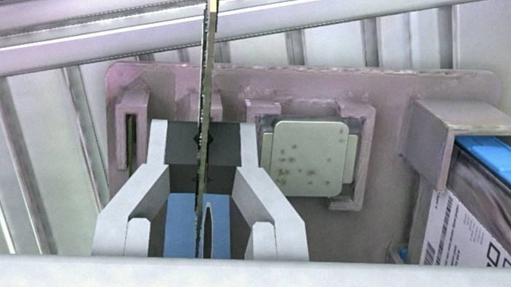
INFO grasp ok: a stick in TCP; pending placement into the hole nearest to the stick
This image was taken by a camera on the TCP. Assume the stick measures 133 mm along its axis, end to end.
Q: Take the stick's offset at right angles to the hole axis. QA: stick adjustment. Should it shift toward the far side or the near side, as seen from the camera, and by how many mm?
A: Far side, 4.6 mm

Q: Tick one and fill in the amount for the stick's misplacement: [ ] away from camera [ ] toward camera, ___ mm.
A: Toward camera, 4.6 mm

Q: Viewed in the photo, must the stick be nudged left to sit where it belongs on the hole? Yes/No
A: No
